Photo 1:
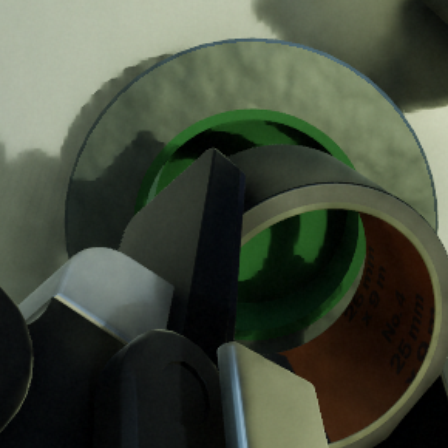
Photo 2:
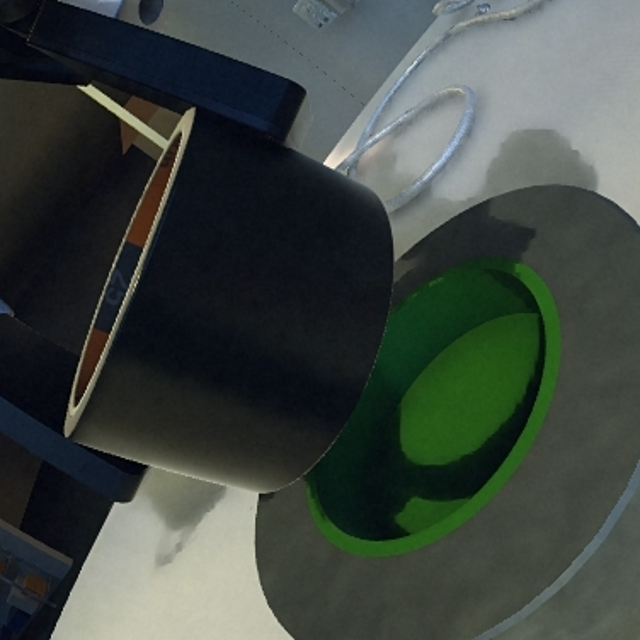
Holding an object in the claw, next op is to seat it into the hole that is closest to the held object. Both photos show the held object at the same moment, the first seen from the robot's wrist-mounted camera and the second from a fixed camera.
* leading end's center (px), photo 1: (274, 261)
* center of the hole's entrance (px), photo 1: (251, 226)
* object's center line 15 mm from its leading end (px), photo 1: (299, 298)
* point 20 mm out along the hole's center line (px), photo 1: (252, 256)
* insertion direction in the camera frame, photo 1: [0.00, -0.07, 1.00]
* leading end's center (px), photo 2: (292, 332)
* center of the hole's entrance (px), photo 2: (415, 395)
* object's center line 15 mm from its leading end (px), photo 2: (194, 296)
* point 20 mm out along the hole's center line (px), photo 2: (326, 333)
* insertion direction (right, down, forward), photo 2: [0.79, 0.59, 0.19]
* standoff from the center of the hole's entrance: 25.8 mm
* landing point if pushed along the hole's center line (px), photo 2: (415, 415)
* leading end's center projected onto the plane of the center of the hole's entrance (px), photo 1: (268, 221)

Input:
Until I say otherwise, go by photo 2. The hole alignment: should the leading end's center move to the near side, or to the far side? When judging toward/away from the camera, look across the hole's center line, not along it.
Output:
far side

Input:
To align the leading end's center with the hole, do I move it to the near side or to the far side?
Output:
far side

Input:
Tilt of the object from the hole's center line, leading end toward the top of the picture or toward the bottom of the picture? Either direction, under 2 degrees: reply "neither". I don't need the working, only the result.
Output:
up

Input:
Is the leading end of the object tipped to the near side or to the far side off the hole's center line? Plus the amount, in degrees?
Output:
4 degrees to the far side

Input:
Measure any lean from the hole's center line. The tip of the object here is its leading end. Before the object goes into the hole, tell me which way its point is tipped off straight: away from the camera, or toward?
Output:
Away

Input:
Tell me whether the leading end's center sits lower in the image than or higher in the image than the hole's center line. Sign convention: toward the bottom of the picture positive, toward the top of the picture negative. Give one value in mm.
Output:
2.7
